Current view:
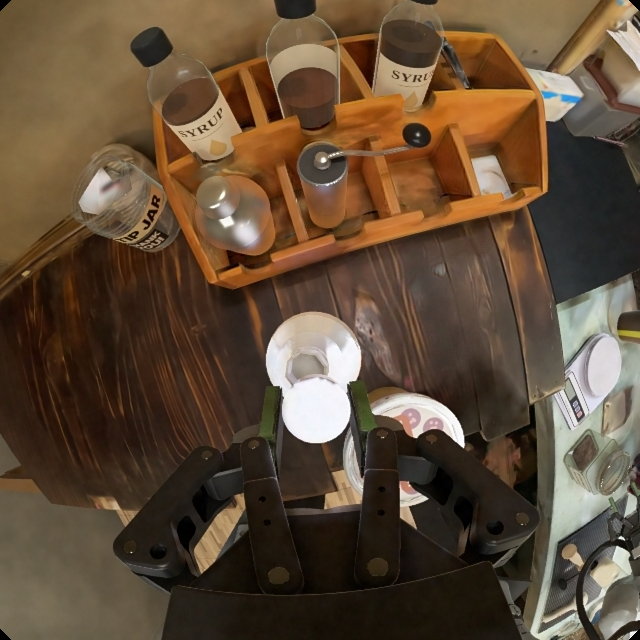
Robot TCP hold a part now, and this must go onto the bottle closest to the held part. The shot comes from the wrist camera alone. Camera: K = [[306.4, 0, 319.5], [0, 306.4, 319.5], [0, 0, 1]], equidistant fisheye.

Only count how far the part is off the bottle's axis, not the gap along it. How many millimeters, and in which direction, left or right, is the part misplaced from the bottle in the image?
8.9 mm, right
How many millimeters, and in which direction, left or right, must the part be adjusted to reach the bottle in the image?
8.9 mm, left
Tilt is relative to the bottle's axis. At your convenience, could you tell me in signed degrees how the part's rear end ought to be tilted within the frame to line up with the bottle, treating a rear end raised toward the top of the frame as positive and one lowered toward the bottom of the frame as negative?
-6°
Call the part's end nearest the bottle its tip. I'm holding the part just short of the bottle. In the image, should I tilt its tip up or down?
Up
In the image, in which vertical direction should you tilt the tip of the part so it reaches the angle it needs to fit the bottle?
Up
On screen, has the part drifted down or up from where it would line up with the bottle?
Down
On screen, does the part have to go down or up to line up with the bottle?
Up
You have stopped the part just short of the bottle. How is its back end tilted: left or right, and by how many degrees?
Right, 3°
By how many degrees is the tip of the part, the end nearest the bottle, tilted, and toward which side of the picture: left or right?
3° to the left
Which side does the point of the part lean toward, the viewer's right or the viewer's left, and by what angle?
The viewer's left, 3°
